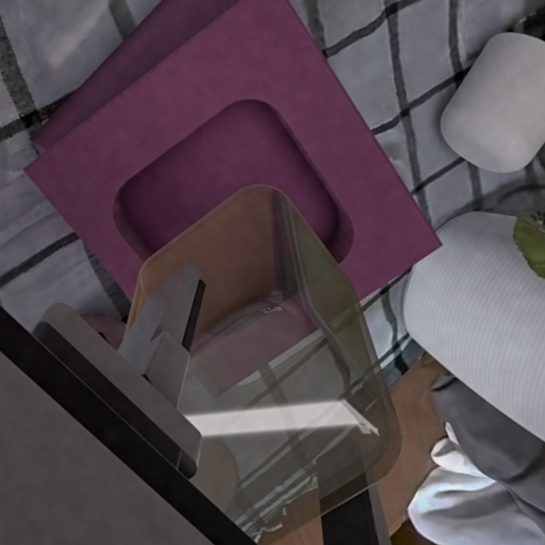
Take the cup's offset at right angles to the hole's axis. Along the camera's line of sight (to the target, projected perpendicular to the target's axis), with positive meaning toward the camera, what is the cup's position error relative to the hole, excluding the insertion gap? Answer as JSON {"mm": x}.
{"mm": -24.7}
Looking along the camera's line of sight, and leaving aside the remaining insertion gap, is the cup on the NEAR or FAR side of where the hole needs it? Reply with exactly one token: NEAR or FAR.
FAR
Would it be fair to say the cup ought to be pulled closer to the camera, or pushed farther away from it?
pulled
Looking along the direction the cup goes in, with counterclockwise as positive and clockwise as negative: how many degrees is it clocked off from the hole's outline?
1.7°
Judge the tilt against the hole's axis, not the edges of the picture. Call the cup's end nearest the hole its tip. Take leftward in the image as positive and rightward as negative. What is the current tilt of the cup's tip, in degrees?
-3.8°
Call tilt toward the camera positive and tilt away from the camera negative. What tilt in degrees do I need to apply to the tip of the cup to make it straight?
-1.6°
